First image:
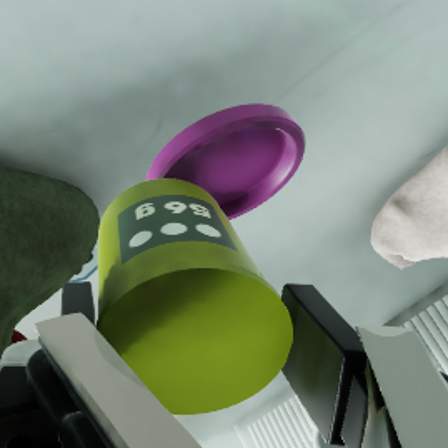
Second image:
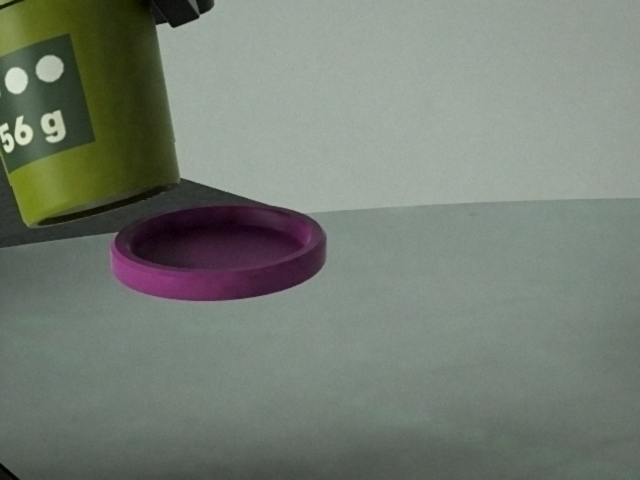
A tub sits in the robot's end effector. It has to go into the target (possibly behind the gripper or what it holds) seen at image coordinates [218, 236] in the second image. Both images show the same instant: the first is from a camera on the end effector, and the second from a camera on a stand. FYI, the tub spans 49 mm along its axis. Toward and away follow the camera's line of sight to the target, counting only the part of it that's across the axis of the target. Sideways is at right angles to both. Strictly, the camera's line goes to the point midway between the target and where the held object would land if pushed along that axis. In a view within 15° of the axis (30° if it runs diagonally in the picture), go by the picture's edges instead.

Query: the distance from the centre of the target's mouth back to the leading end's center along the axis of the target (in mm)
9.6

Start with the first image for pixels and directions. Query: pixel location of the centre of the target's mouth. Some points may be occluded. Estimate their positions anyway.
[229, 178]

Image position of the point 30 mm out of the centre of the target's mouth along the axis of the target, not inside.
[273, 258]

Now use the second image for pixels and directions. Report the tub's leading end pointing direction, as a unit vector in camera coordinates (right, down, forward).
[0.28, 0.96, -0.05]

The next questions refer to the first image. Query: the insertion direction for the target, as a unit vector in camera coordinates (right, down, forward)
[-0.28, -0.79, 0.55]

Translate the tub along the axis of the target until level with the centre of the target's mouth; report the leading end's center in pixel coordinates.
[149, 205]

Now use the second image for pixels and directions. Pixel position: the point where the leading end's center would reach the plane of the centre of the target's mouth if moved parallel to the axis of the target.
[107, 245]

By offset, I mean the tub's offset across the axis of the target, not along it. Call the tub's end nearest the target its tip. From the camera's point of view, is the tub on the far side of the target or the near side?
The near side

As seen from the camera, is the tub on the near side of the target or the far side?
near

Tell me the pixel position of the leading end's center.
[104, 205]

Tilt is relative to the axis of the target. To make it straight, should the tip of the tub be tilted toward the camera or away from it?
The tip should be tilted 24° away from the camera.

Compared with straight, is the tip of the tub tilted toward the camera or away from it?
The tip is tilted 24° toward the camera.

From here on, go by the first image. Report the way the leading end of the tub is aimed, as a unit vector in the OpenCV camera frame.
[-0.01, -0.56, 0.83]

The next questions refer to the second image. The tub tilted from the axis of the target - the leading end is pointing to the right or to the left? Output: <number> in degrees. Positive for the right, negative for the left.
13

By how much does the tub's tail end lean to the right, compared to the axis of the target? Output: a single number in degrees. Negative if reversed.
-13

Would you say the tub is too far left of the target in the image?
Yes

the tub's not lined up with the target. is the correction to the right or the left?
to the right

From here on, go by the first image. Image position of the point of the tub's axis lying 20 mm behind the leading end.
[169, 271]

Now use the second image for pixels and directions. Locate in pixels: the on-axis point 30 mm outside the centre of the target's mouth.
[212, 111]

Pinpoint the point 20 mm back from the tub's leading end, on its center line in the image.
[79, 121]

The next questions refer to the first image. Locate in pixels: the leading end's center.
[160, 230]
